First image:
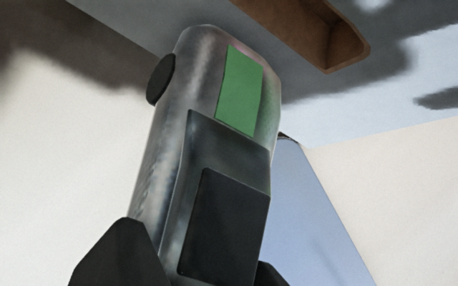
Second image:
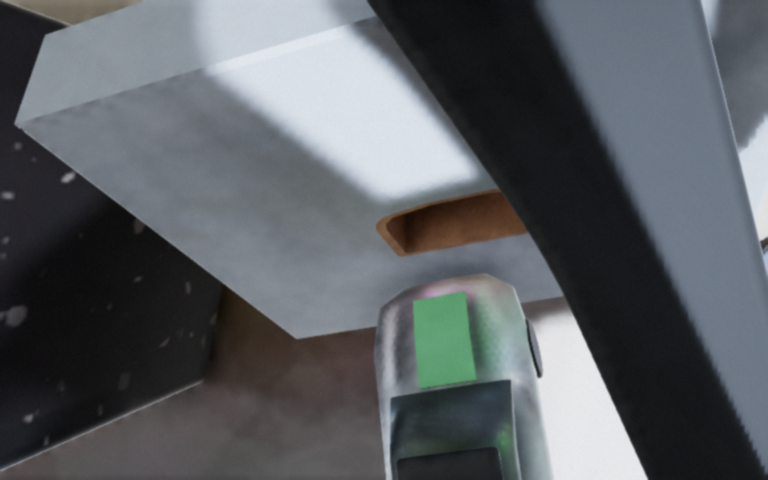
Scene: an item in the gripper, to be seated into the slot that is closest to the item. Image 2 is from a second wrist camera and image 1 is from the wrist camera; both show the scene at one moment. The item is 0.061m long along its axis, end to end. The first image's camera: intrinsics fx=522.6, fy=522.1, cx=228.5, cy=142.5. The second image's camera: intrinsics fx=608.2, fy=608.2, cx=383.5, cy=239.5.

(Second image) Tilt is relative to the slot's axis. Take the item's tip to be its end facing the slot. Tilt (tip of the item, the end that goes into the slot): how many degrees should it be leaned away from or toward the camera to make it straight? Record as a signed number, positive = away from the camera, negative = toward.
3°
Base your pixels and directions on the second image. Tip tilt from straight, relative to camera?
3° toward the camera.
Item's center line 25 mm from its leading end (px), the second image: (465,443)
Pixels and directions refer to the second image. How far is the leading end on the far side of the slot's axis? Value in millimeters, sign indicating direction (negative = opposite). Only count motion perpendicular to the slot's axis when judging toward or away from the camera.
11.0
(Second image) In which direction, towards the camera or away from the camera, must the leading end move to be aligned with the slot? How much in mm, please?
Towards, 11.0 mm
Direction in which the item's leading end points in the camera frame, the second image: [-0.08, -0.89, 0.45]
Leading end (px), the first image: (236,45)
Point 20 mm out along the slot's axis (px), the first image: (290,125)
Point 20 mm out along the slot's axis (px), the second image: (488,347)
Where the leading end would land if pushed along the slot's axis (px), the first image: (240,23)
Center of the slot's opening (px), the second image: (472,220)
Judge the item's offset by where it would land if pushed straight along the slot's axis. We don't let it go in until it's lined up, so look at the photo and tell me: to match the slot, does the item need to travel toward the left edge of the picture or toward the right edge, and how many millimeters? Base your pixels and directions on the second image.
Toward the right edge, 5.4 mm
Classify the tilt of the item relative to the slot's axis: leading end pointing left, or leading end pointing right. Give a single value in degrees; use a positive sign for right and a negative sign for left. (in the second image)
-2
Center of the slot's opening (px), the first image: (307,25)
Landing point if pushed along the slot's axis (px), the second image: (441,258)
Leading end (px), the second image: (444,283)
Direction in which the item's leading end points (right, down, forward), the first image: [0.22, -0.92, 0.33]
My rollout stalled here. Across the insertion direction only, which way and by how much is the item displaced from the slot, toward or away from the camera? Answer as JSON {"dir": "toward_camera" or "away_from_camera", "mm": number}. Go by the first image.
{"dir": "away_from_camera", "mm": 3.1}
